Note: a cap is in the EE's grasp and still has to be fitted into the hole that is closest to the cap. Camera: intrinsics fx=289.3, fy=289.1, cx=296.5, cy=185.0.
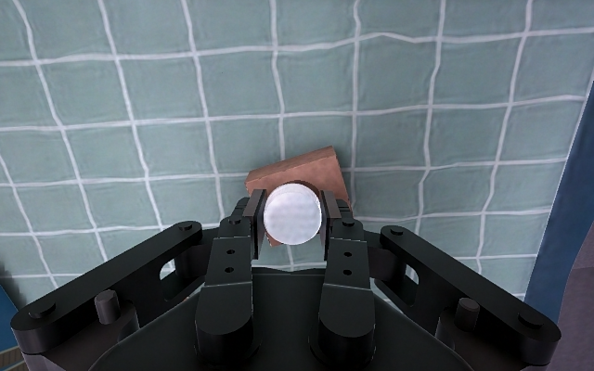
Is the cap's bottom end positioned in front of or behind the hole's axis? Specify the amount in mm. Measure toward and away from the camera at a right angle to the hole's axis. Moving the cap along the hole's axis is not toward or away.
7.1 mm in front
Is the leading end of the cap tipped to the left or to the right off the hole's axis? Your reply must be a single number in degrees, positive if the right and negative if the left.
0
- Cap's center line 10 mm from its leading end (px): (292, 216)
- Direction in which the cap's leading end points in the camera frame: [0.00, -0.34, 0.94]
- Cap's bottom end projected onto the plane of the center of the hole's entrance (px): (293, 193)
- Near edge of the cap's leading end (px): (292, 183)
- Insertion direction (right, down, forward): [0.00, -0.37, 0.93]
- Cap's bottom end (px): (292, 209)
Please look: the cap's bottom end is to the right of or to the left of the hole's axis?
Left
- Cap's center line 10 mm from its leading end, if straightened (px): (292, 217)
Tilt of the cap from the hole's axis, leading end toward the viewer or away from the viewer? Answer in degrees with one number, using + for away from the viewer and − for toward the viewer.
+2
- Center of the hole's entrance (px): (297, 204)
